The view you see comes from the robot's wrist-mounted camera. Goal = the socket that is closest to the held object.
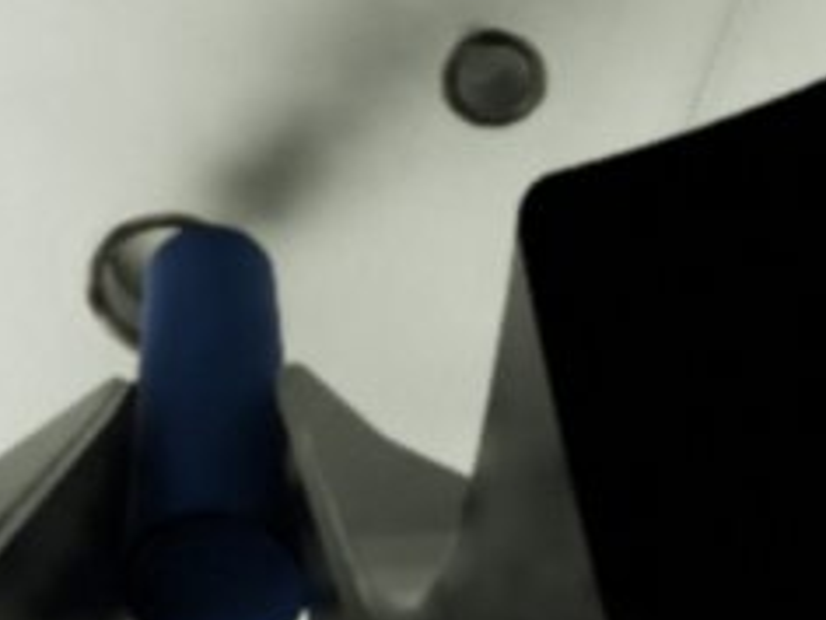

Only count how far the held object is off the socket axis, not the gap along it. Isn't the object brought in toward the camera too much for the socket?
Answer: Yes
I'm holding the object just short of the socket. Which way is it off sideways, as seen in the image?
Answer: Right.
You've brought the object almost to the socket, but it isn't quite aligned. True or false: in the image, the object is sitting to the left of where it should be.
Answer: False
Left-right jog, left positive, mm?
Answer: 5.2 mm
